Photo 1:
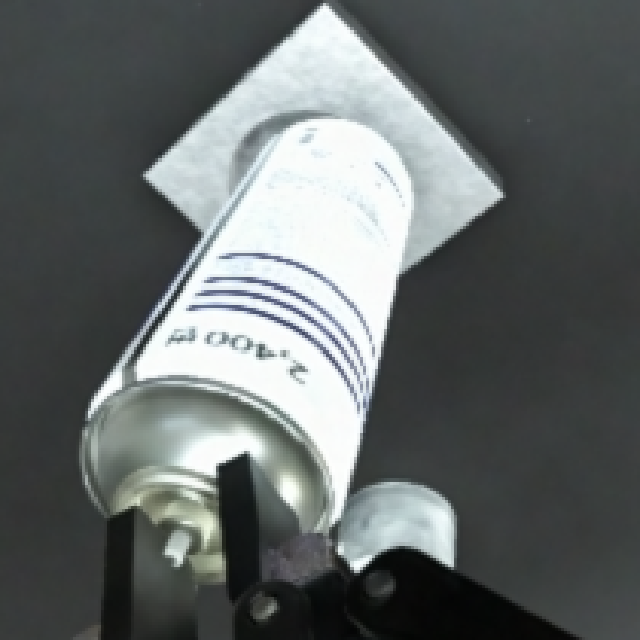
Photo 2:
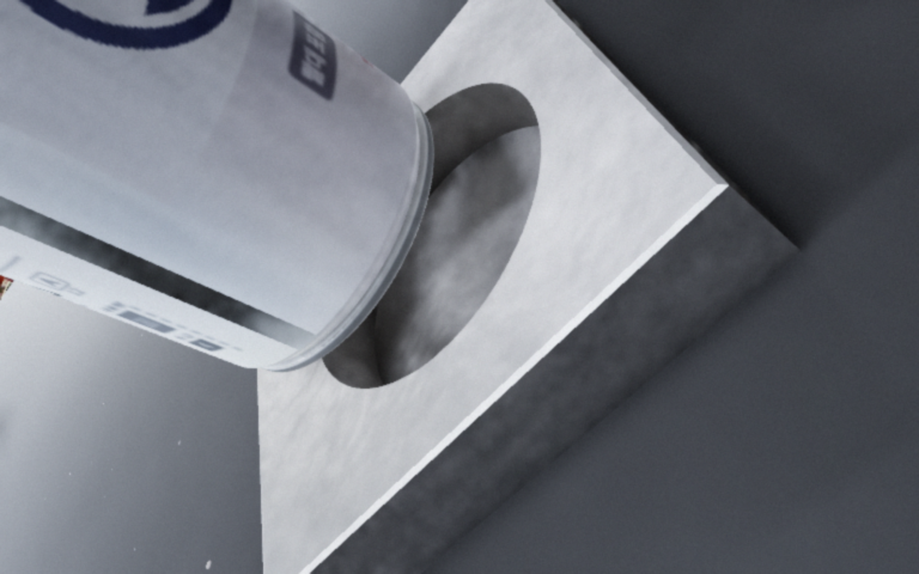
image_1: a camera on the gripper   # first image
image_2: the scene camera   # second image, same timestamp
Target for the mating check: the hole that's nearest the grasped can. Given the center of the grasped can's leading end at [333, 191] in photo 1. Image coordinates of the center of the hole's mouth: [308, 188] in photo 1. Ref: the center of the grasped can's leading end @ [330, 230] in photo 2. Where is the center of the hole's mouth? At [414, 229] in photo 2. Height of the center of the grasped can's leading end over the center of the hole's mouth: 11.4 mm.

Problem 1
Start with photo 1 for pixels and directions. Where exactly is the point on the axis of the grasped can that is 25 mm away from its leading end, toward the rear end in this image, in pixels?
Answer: [321, 218]

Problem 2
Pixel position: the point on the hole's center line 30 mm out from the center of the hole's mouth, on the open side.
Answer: [297, 222]

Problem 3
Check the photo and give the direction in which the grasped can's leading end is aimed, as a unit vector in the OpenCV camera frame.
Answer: [0.22, -0.43, 0.87]

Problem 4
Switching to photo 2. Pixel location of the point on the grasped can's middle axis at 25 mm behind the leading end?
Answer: [215, 166]

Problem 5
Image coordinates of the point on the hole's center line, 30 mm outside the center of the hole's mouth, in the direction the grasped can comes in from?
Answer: [280, 149]

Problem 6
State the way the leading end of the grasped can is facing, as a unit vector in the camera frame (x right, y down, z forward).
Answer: [0.69, 0.39, 0.60]

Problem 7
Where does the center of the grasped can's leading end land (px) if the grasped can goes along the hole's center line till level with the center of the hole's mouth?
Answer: [376, 255]

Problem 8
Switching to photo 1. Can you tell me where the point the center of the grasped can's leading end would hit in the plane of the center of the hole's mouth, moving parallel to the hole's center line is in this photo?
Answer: [336, 179]

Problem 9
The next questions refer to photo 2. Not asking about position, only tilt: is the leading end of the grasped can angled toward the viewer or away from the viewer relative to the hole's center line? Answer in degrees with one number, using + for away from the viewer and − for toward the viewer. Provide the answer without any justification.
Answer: 4

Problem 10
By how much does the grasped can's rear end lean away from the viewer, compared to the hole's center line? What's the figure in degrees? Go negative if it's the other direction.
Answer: -4

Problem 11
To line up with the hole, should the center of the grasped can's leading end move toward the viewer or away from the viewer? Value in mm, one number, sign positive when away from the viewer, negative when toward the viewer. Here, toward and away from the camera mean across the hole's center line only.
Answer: -8.3

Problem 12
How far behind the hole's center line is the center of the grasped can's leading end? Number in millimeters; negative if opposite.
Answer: 8.3

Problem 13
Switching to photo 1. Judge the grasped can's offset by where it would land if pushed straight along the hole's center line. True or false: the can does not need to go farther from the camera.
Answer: False

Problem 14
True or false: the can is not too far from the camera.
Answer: True

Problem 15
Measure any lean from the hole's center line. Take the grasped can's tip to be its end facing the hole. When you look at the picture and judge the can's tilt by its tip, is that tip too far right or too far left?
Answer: The tip is too far right.
